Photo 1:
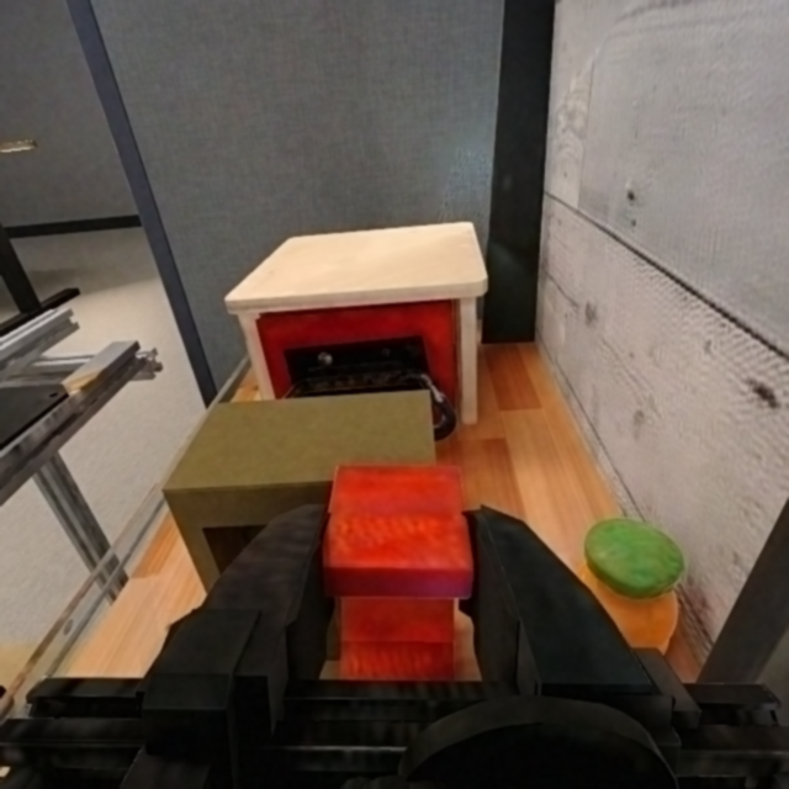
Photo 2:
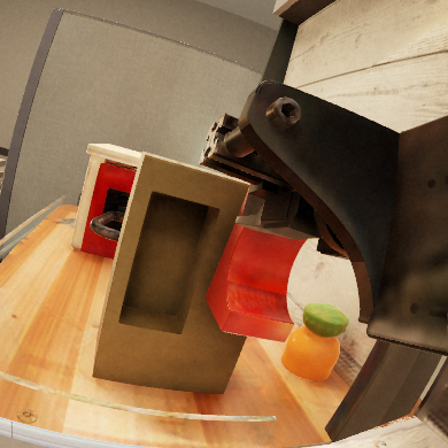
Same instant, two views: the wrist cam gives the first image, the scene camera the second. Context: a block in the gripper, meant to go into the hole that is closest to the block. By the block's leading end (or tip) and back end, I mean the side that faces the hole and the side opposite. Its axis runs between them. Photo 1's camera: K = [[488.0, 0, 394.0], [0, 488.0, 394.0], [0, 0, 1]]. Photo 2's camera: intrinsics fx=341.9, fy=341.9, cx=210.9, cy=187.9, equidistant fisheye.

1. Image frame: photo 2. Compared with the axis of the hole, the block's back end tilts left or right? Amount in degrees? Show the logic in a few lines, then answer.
Leading end at (258,245)
30 mm back along its center line: (286,269)
If it were straight, that would be at (287,269)
The difference has a component of 0.1 px left
At about 2.51 px/mm, that's 0.1 / 2.51 = 0.0 mm
Its back end leans asin(0.0 / 30) = 0° that way
Answer: 0°

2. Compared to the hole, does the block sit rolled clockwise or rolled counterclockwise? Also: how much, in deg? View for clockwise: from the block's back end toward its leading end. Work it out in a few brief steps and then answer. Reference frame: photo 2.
Across its leading end, its midline runs from (232,304) to (283,181)
Matched to the hole, that would run from (237,305) to (279,179)
So it's rolled about 4° clockwise
Answer: 4° clockwise

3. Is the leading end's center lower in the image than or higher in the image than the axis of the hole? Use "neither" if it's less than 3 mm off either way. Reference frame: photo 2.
Higher

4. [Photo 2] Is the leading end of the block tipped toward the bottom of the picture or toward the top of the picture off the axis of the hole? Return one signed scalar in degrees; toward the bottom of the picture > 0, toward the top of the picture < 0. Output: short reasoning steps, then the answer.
Leading end at (258,245)
30 mm back along its center line: (286,269)
If it were straight, that would be at (287,269)
The difference has a component of 0.4 px toward the bottom of the picture
At about 2.55 px/mm, that's 0.4 / 2.55 = 0.2 mm
Its back end leans asin(0.2 / 30) = 0° that way
Answer: 0

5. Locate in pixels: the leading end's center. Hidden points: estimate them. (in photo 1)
(398,552)

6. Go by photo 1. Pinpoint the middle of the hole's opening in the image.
(280,600)

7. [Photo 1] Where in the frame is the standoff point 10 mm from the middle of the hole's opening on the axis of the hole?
(272,632)

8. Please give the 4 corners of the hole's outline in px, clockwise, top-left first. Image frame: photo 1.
(201,527), (312,522), (345,660), (255,663)

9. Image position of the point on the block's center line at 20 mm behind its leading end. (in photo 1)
(397,621)

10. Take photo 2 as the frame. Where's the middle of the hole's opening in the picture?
(167,268)

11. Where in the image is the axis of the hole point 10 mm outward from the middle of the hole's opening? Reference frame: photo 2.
(169,278)

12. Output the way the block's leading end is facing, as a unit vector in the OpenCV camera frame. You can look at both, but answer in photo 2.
[-0.22, -0.15, 0.96]

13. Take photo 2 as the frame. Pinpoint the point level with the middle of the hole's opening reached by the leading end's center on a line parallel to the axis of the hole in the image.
(257,244)

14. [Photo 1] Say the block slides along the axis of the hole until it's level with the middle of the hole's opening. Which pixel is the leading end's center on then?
(398,549)
